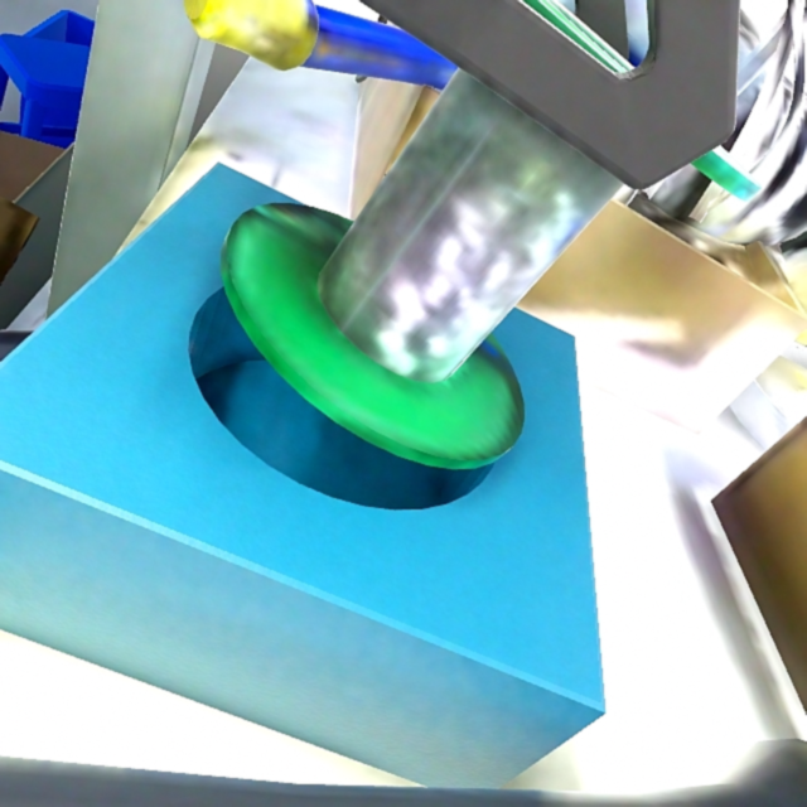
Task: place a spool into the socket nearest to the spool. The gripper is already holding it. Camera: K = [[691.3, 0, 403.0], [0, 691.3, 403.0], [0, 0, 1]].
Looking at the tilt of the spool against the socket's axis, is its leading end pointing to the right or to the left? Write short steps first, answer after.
Leading end at [382, 329]
50 mm back along its center line: [522, 151]
If it were straight, that would be at [485, 131]
The difference has a component of 42.5 px to the right
At about 5.21 px/mm, that's 42.5 / 5.21 = 8.2 mm
Its top leans asin(8.2 / 50) = 9° that way, so its leading end points to the left
So: Left

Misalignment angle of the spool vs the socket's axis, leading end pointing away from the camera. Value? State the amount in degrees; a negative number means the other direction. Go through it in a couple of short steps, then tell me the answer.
If it were straight, the spool would be seen about 57° from end-on
It's seen about 62° from end-on
Its top leans 62 - 57 = 5° further from the camera, so its leading end points nearer to the camera
So: -5
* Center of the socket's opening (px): [355, 375]
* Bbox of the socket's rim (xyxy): [188, 272, 498, 510]
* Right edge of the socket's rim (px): [498, 450]
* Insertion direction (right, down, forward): [-0.41, 0.68, 0.61]
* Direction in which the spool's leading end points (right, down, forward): [-0.56, 0.64, 0.52]
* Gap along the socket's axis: 16.0 mm
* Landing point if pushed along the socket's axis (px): [357, 377]
